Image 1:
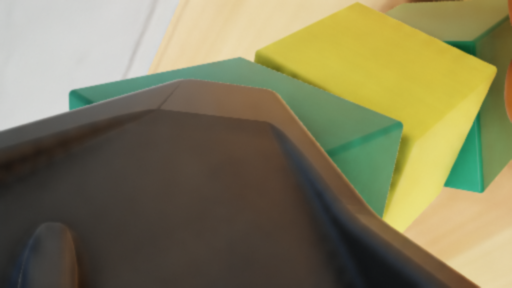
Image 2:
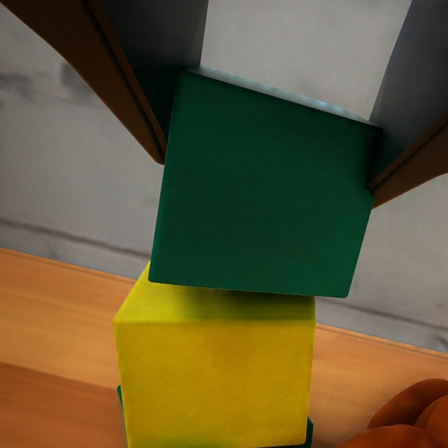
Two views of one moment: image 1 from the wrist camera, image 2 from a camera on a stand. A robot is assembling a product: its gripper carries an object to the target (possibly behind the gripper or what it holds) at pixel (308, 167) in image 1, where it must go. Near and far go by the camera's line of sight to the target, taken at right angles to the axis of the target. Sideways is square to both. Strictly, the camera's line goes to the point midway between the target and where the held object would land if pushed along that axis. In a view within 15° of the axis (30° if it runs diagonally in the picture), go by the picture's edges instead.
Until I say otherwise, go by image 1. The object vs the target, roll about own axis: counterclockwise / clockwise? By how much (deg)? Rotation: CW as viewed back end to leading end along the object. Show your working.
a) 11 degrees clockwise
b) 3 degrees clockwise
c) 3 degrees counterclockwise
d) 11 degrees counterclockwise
Across its leading end, its midline runs from [288, 255] to [314, 84]
Matched to the target, that would run from [276, 245] to [329, 92]
So it's rolled about 11° counterclockwise
Answer: d

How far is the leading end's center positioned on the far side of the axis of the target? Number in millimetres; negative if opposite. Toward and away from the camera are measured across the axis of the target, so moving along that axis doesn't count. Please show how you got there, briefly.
Image 1: leading end at [300, 176], target at [308, 167]
Image 2: leading end at [248, 256], target at [232, 276]
Let g be the gap along the axis, d the offset away from image 1's camera, and s the offset downward in image 1
s ≈ 0.3 mm
In image 1 it looks 1.7 mm out along the axis: 0.74 g + 0.67 d = 1.7
In image 2 it looks 2.5 mm across the axis (right is positive): -0.82 d - 0.58 s = 2.5
Solving: g = 5.2 mm, d = -3.3 mm
Answer: -3.3

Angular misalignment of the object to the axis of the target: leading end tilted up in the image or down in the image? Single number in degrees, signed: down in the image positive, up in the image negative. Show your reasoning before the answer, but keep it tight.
Leading end at [300, 176]
10 mm back along its center line: [252, 196]
If it were straight, that would be at [256, 209]
The difference has a component of 12.3 px up in the image
At about 7.34 px/mm, that's 12.3 / 7.34 = 1.7 mm
Its back end leans asin(1.7 / 10) = 10° that way, so its leading end points down in the image
Answer: 10
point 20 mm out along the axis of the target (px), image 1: [221, 232]
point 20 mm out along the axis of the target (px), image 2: [232, 172]
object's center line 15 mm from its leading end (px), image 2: [264, 175]
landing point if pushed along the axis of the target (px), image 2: [247, 282]
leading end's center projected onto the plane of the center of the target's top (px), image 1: [321, 160]
